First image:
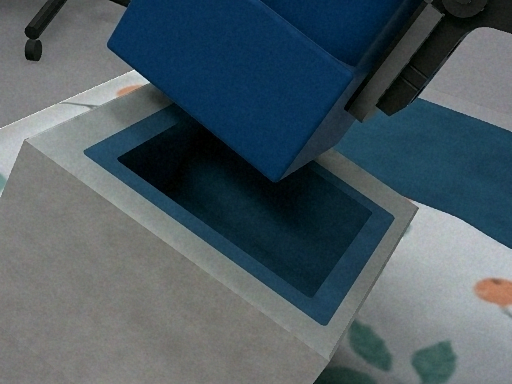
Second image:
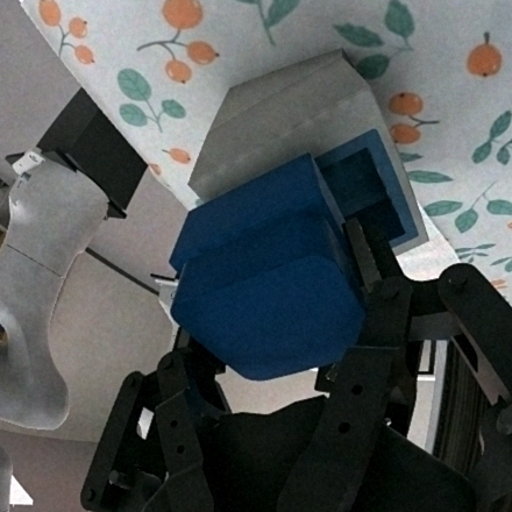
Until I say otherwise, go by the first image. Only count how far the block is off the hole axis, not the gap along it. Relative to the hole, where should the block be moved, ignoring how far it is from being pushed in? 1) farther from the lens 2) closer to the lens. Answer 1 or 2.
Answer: 2

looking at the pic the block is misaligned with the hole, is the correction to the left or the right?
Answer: to the right

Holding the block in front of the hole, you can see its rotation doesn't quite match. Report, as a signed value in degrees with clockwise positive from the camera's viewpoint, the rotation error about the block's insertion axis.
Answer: +2.7 degrees

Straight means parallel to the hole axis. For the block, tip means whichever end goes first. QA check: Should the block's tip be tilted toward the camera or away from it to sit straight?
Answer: The tip should be tilted 5.4° away from the camera.

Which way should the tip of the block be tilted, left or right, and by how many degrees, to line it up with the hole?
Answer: Right, 4.5 degrees

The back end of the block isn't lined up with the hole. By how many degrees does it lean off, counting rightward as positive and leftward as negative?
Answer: +4.5°
